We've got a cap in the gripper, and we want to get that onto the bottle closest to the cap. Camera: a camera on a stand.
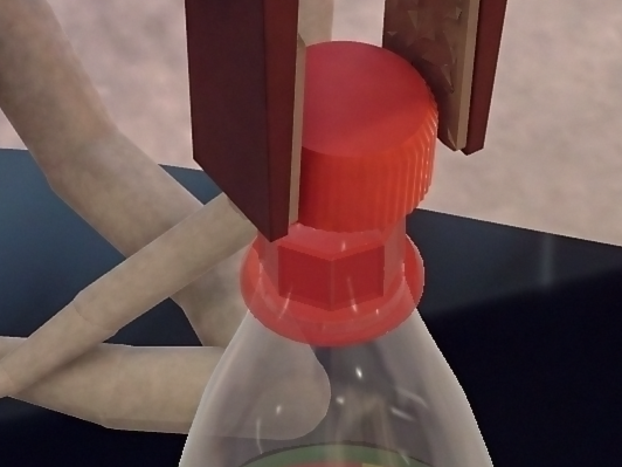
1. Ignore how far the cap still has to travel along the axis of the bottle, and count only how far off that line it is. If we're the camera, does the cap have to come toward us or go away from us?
away from us
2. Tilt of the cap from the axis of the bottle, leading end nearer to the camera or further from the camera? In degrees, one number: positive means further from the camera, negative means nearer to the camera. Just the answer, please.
1
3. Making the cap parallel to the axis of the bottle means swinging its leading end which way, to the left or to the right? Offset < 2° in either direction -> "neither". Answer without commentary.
Right
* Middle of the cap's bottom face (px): [342, 166]
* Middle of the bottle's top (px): [331, 207]
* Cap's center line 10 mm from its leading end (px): [344, 123]
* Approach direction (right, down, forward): [-0.03, 0.70, 0.72]
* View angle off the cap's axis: 45°
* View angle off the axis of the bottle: 45°
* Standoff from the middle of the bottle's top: 12.0 mm
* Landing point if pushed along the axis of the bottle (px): [342, 217]
